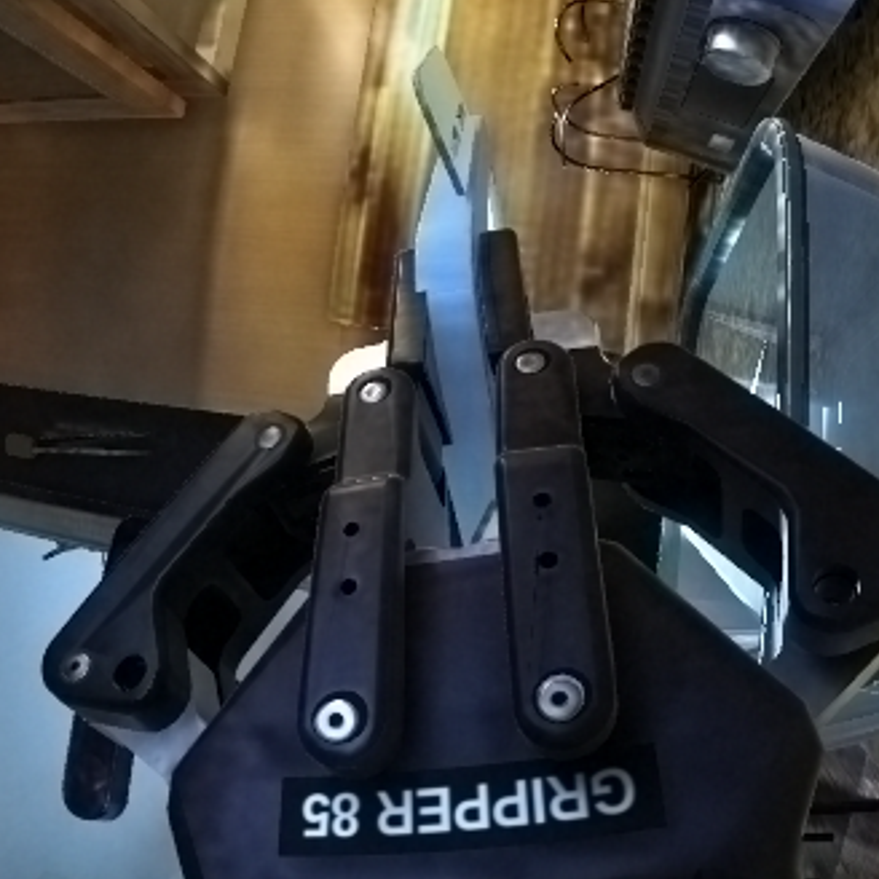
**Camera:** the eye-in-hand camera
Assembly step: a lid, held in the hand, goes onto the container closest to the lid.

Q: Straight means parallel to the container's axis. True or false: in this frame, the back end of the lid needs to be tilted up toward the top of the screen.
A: True

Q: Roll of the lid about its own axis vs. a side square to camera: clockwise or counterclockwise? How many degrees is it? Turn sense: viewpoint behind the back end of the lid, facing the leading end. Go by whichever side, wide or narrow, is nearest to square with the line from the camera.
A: 32° clockwise

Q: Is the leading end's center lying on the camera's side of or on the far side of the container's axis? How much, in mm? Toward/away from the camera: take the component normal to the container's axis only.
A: Can't tell exactly from this view: somewhere between 5.0 mm to the far side and 23.0 mm to the far side. A closer look or another angle would help.

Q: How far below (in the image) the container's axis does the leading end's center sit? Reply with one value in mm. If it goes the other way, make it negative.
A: -7.7

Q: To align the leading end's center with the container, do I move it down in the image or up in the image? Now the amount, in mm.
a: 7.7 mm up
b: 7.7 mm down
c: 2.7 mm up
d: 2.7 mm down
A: b
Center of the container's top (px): (702, 464)
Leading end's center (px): (523, 419)
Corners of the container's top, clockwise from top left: (776, 66), (745, 806), (641, 712), (676, 306)
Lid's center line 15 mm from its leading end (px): (475, 426)
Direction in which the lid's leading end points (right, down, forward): [0.99, -0.14, -0.04]
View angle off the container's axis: 80°
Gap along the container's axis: 55.0 mm
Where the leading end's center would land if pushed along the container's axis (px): (698, 438)
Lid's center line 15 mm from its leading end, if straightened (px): (474, 414)
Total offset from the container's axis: 14.1 mm
